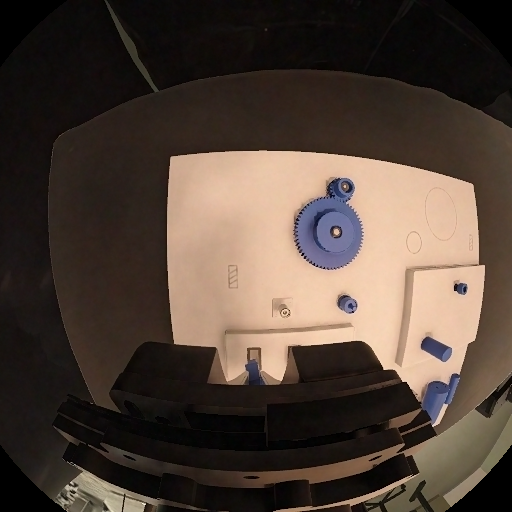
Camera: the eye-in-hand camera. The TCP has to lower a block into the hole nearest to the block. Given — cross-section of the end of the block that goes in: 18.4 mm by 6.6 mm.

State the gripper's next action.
Tilt the block's back end 4° away from the camera, pivoting on its leading end. Turn it 13° clockwise, as seen from its back end. Move the block 1.7 mm away from the camera. Then guide it straight in.
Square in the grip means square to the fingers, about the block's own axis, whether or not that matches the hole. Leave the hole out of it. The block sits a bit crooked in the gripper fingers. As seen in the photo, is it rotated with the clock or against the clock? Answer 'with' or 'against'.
against
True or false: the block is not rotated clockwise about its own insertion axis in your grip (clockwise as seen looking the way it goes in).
True
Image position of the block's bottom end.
(254, 369)
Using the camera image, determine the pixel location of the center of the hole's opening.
(254, 359)
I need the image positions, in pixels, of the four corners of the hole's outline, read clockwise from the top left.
(249, 349), (258, 349), (258, 368), (250, 368)
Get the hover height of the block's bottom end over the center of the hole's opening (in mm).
20.1 mm
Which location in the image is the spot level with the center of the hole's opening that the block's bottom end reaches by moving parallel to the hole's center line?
(254, 357)
